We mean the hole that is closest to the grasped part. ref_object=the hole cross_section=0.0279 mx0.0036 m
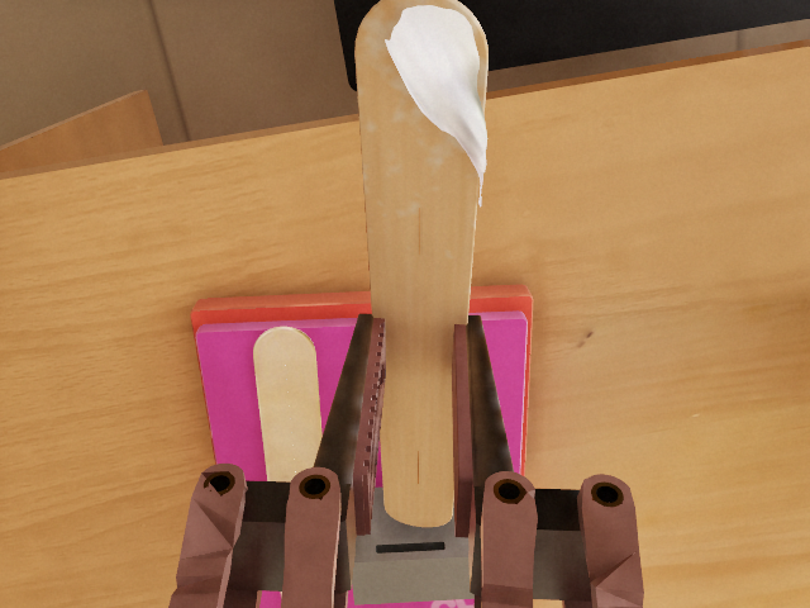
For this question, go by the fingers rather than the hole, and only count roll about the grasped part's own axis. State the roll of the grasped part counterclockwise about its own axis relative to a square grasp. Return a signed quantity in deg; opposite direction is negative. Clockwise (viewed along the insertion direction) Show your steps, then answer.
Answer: Across its leading end, its midline runs from (402, 522) to (433, 527)
Square in the fingers, that would run from (402, 524) to (433, 525)
So it's rolled about 6° clockwise
Answer: -6
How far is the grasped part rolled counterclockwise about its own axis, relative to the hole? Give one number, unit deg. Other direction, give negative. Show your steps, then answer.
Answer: Across its leading end, its midline runs from (402, 522) to (433, 527)
Matched to the hole, that would run from (402, 525) to (433, 524)
So it's rolled about 12° clockwise
Answer: -12
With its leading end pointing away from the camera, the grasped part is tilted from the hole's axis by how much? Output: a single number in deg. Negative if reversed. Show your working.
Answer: If it were straight, the grasped part would be seen about 31° from end-on
It's seen about 26° from end-on
Its rear end leans 31 - 26 = 5° closer to the camera, so its leading end points farther from the camera
Answer: 5
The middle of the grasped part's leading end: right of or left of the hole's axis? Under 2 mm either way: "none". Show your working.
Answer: Leading end at (418, 525), hole at (410, 547)
Gap along the axis ≈ 13.9 mm
Pushed straight in, it lands at (417, 543)
Its miss has a component of 7.4 px right
Scale that way ≈ 2.49 px/mm
Offset = 7.4 / 2.49 = 3.0 mm
Answer: Right
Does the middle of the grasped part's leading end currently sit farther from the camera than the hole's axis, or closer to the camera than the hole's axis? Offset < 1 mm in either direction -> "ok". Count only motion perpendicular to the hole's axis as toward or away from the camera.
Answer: Farther
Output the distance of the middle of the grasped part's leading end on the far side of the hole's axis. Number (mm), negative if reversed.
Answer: 1.8
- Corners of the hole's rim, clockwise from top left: (375, 545), (444, 541), (445, 549), (375, 553)
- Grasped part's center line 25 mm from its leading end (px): (418, 493)
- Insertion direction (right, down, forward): [0.01, 0.75, 0.67]
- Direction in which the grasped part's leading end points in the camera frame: [0.00, 0.69, 0.72]
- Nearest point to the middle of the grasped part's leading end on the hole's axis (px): (410, 529)
